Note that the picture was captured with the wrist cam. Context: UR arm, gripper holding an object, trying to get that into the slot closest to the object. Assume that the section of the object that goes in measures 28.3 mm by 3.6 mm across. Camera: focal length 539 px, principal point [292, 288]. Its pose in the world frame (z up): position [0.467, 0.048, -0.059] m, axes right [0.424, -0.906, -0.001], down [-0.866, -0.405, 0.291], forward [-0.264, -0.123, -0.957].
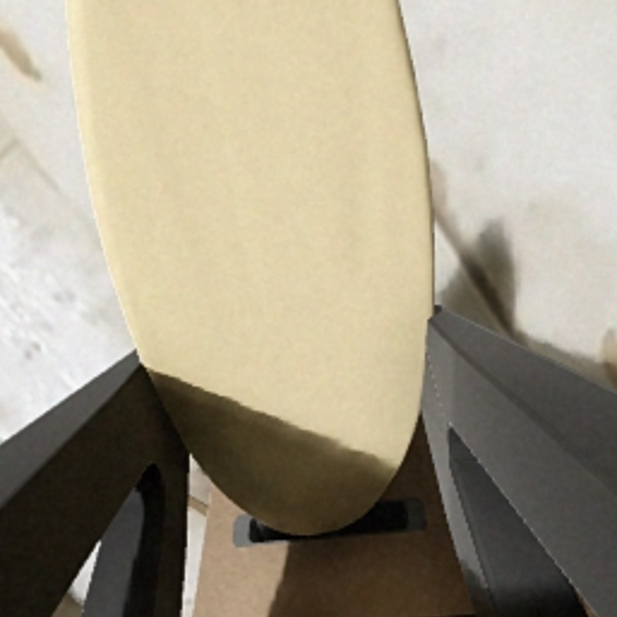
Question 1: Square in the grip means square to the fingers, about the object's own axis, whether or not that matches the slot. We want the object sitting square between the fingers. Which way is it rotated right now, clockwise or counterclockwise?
Right now it's rotated counterclockwise, by 5°.
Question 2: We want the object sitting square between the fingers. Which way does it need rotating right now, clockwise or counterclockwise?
It needs rotating clockwise, by 5°.
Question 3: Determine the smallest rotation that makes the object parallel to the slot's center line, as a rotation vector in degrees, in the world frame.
[-5, 4, 4]
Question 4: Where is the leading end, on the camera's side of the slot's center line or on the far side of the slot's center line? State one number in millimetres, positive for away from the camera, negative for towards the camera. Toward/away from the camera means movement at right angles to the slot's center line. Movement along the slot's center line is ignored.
-3
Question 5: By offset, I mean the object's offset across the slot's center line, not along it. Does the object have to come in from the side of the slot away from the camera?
No
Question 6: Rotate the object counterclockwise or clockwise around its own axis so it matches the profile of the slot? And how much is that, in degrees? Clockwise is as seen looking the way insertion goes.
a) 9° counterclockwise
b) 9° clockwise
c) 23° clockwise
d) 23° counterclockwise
b
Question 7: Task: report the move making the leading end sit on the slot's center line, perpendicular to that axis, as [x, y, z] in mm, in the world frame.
[1.1, 0.6, -3.3]
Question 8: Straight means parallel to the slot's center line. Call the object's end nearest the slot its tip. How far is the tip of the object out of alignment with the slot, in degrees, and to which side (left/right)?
4 degrees, left
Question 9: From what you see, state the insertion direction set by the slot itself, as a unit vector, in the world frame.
[-0.74, -0.57, -0.35]
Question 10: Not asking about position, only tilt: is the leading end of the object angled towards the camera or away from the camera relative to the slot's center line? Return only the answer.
away
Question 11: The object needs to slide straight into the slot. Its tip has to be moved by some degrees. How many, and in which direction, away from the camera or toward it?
7 degrees, toward the camera.
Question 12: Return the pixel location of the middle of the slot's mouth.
[326, 522]
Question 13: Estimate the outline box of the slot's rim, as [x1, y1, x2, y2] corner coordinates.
[247, 501, 410, 543]
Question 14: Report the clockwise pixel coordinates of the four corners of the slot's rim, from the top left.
[249, 516], [405, 501], [410, 528], [247, 543]
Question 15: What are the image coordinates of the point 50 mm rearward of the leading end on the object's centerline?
[289, 332]
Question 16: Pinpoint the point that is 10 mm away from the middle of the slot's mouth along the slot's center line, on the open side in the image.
[317, 493]
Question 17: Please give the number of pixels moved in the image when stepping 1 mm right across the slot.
5.4
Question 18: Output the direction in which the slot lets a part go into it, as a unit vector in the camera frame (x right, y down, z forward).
[0.20, 0.77, 0.60]
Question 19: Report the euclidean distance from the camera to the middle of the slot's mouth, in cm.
11.0 cm
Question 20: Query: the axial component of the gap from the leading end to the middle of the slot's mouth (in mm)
6 mm
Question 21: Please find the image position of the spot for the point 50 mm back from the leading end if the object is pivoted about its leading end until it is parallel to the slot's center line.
[251, 308]
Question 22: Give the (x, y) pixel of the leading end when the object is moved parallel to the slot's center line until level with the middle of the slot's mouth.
[328, 541]
